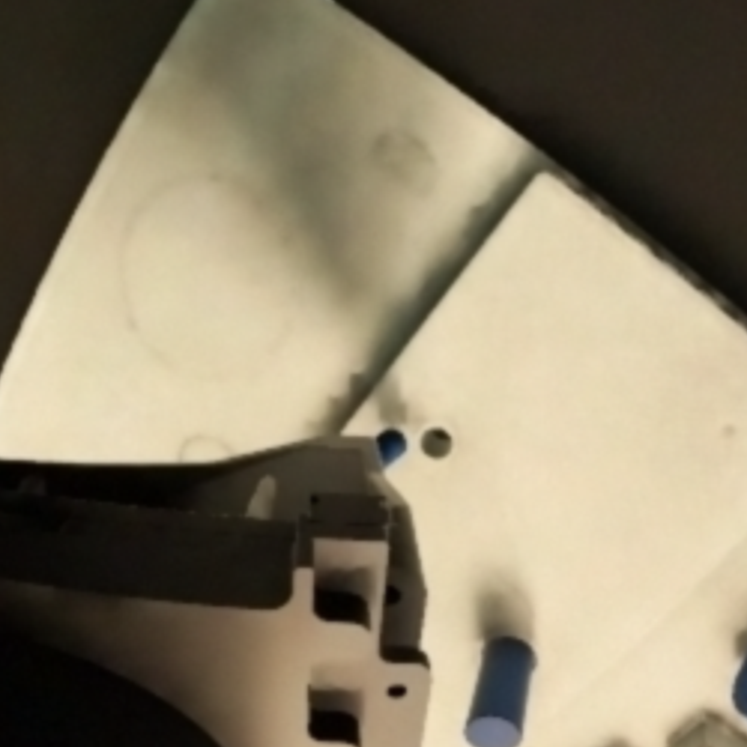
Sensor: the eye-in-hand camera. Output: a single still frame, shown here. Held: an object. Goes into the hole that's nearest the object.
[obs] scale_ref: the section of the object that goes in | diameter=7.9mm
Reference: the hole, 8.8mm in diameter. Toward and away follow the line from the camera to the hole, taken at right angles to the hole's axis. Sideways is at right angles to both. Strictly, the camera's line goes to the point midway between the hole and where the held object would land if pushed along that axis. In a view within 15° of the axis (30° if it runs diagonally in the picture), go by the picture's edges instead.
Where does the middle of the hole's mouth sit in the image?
(436,443)
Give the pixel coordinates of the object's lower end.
(393,442)
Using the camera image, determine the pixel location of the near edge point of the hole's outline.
(444,430)
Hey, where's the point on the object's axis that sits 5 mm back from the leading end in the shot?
(385,448)
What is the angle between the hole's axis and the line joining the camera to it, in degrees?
25
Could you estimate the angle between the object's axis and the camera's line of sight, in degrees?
31
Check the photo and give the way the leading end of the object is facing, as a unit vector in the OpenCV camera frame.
[0.32, -0.17, 0.93]
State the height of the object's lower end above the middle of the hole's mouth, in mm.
7
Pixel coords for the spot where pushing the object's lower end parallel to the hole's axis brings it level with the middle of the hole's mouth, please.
(399,433)
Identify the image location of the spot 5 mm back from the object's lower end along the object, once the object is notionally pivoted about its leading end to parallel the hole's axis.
(388,449)
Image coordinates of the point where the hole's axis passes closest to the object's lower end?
(431,452)
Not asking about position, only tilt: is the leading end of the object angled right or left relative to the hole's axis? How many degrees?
8° right
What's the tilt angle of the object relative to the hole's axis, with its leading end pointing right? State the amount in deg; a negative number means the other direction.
8
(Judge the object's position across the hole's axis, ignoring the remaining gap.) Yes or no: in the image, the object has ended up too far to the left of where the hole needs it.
Yes
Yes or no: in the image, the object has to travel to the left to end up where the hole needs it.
No
